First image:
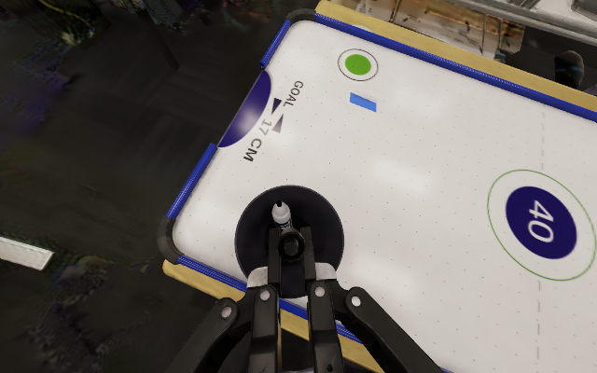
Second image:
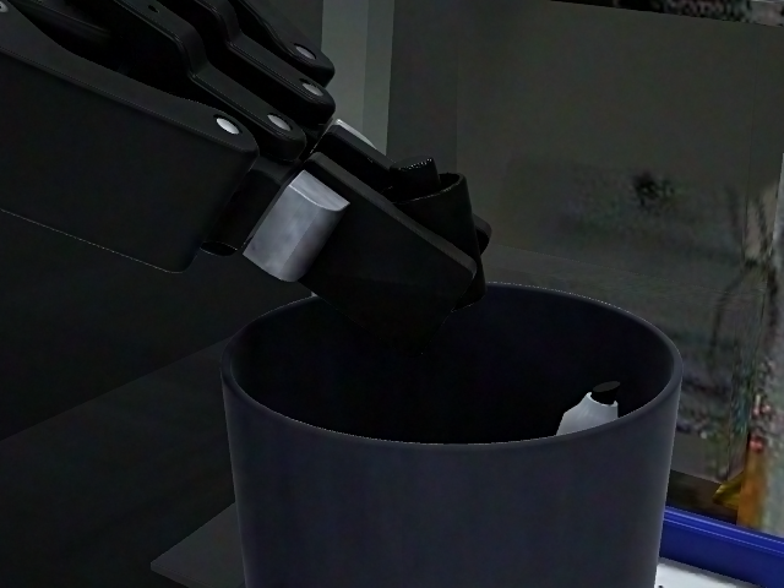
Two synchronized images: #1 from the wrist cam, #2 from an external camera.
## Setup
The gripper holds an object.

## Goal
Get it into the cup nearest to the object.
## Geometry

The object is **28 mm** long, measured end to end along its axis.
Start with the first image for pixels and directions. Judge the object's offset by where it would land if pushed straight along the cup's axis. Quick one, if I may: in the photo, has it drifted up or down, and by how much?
Down, 0.8 mm
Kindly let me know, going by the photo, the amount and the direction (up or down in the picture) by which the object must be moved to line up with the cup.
Up, 0.8 mm
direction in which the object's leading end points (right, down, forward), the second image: [0.25, 0.93, 0.27]
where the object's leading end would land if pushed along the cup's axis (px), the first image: (290, 238)
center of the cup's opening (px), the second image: (450, 354)
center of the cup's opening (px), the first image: (290, 237)
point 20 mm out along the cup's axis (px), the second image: (451, 255)
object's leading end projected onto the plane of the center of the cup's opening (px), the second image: (446, 353)
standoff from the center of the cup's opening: 10.7 mm
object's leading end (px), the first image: (290, 238)
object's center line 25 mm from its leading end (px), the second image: (414, 177)
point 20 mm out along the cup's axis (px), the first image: (290, 236)
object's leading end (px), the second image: (447, 301)
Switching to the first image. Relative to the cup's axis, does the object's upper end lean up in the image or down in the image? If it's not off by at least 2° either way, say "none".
down
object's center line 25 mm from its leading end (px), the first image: (291, 247)
